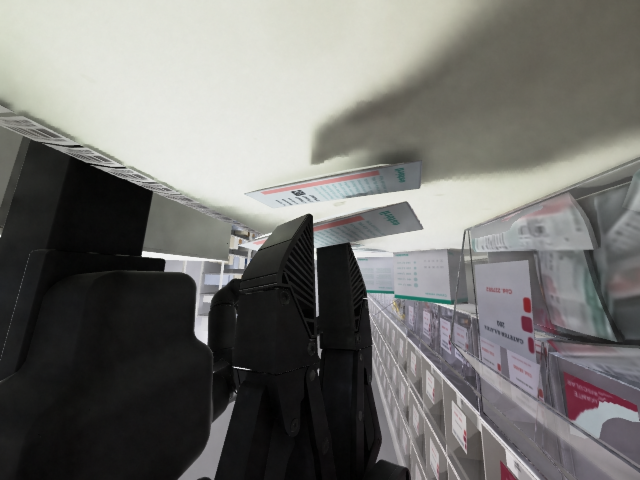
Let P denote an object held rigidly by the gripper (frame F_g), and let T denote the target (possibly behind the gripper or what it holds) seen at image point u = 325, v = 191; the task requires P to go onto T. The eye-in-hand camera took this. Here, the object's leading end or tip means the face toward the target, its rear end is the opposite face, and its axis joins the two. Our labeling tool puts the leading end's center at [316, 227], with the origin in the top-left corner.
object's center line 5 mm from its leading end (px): [315, 234]
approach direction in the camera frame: [0.03, -0.98, 0.17]
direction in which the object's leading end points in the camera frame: [0.03, -0.95, 0.32]
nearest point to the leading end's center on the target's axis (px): [324, 229]
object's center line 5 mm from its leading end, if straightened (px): [316, 234]
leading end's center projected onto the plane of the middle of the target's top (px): [317, 188]
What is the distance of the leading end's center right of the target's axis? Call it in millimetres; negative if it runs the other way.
-5.8
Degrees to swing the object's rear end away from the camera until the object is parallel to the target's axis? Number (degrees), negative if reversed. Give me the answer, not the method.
9
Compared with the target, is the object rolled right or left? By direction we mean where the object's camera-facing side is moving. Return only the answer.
left
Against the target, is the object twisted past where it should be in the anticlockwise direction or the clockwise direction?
anticlockwise
